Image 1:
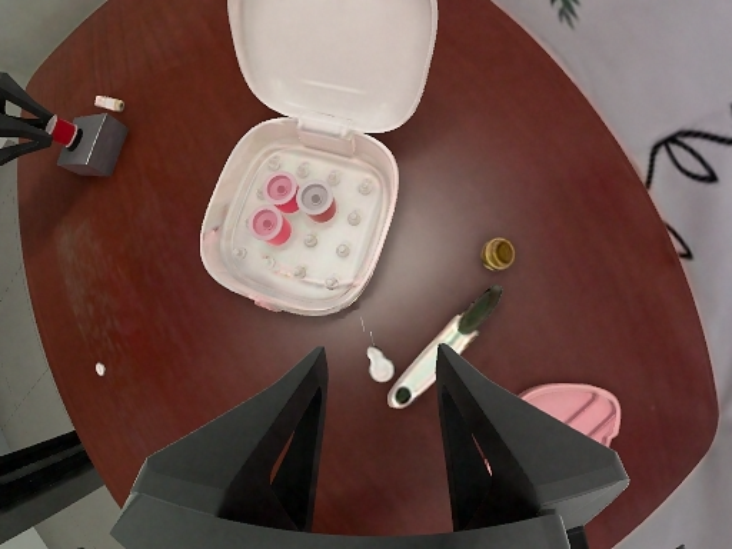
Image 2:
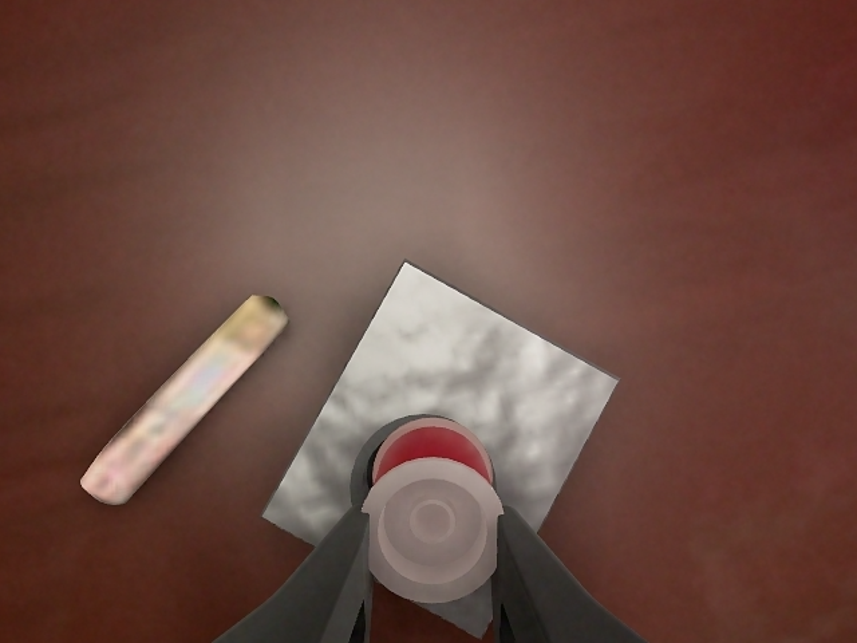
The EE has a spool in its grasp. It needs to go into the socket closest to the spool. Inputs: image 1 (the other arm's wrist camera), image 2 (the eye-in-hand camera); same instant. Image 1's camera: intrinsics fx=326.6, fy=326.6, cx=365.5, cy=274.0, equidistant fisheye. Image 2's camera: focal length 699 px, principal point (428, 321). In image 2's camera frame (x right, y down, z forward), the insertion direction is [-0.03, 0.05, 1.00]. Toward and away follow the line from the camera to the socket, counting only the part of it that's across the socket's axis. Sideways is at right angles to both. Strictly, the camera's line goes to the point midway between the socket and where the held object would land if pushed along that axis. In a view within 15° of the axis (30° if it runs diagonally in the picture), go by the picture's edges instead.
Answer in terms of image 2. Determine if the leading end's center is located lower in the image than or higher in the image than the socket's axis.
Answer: Higher
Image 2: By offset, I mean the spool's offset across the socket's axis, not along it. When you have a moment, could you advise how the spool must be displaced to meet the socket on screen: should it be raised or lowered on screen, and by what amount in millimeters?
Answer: Lowered, 4 mm
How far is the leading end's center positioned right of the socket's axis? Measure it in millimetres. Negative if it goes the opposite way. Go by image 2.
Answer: 2
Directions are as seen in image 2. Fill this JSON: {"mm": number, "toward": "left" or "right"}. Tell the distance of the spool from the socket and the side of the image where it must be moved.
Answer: {"mm": 2, "toward": "left"}
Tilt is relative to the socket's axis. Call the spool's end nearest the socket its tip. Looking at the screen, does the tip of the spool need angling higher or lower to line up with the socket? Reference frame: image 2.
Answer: Lower
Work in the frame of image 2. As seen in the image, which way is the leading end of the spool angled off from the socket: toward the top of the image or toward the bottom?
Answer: top
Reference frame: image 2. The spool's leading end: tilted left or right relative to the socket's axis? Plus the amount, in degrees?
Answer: Right, 2.0°
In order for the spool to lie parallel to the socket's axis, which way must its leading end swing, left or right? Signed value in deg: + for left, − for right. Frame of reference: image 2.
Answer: 2.0
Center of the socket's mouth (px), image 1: (74, 140)
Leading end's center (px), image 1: (71, 136)
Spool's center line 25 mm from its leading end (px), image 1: (51, 127)
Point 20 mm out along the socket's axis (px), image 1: (61, 132)
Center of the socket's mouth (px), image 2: (423, 487)
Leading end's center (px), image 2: (432, 475)
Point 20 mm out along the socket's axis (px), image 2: (425, 509)
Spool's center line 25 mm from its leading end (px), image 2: (432, 525)
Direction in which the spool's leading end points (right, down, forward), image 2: [0.01, -0.10, 1.00]
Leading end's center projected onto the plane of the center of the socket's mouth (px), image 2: (431, 468)
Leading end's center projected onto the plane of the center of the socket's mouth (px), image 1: (77, 139)
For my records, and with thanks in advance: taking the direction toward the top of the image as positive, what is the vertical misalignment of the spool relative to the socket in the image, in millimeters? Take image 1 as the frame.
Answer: +2 mm
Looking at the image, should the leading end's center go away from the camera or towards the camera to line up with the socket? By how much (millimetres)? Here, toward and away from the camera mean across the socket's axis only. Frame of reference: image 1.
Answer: Away, 4 mm
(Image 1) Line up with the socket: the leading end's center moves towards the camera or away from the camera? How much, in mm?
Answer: Away, 4 mm
